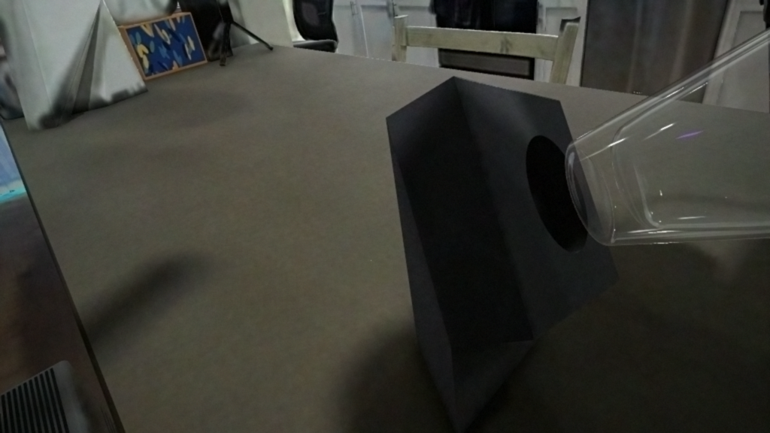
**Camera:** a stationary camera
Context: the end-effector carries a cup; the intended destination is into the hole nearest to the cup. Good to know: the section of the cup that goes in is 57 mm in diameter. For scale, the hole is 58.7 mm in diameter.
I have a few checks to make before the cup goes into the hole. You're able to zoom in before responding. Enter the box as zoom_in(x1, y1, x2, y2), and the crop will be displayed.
zoom_in(370, 10, 770, 410)
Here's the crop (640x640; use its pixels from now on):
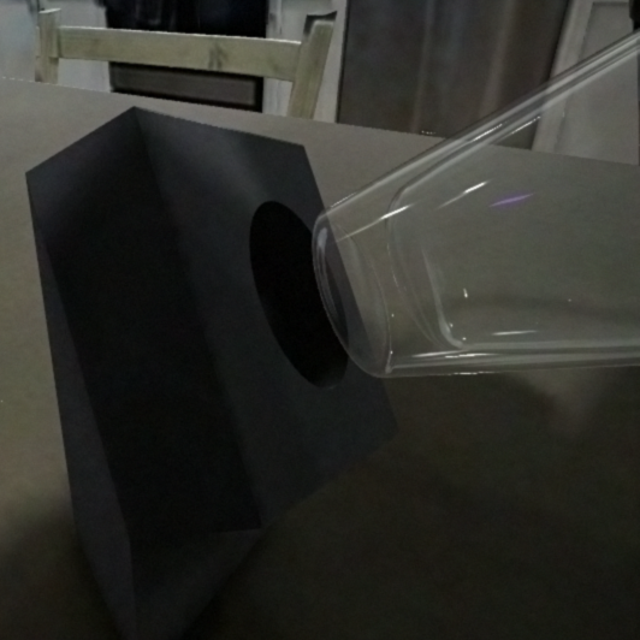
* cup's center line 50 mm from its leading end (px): (562, 230)
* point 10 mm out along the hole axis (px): (335, 282)
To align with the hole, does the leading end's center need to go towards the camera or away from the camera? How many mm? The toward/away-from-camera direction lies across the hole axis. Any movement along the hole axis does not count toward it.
towards, 1 mm
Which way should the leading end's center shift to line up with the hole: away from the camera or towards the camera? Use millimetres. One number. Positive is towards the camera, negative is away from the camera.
1
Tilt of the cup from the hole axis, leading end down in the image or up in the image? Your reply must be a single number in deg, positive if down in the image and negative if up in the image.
-1
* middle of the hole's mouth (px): (302, 292)
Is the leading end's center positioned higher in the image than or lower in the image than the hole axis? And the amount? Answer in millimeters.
lower, 4 mm
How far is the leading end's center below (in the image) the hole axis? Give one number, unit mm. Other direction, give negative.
4
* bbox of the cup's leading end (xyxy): [309, 209, 391, 378]
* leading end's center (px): (352, 292)
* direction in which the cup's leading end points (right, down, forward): [-0.68, 0.26, 0.69]
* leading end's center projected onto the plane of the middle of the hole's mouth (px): (308, 306)
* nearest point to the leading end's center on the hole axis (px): (347, 278)
